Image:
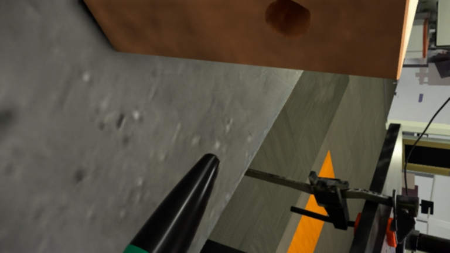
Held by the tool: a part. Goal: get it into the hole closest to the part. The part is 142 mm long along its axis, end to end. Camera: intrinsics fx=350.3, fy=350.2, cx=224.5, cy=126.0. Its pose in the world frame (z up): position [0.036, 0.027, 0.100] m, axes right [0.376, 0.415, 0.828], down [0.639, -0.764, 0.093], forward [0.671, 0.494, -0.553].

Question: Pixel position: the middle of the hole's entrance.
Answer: [288, 19]

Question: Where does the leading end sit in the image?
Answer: [213, 157]

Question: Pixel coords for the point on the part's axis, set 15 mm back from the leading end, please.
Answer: [175, 222]

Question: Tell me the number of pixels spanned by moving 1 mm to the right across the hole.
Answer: 4.4

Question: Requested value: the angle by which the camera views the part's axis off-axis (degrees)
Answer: 64.3°

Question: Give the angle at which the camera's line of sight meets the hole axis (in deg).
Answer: 40.9°

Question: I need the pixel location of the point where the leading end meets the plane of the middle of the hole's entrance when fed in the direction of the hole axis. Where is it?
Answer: [272, 46]

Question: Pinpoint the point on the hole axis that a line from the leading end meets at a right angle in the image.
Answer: [225, 138]

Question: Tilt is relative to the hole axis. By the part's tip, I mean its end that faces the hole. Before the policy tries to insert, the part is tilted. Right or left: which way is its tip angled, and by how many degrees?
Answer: Right, 2.6 degrees

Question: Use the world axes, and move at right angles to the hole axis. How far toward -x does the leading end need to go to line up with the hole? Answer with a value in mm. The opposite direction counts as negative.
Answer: 7.5

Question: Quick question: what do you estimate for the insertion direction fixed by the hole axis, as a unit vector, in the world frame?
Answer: [0.00, 1.00, 0.00]

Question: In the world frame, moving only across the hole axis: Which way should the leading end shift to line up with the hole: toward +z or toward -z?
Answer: +z

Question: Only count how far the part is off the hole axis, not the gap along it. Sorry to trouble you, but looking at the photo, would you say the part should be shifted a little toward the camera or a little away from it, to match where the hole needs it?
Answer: toward

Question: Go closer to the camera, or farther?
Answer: Closer.

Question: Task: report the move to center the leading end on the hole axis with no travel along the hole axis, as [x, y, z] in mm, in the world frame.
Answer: [-7.5, 0.0, 6.2]

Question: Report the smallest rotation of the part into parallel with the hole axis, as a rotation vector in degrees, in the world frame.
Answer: [-1, 0, 3]

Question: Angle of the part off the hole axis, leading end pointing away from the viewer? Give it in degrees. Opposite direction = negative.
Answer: 1.5

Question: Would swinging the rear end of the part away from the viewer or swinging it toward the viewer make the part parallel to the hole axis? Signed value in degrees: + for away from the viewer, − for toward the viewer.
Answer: 1.5
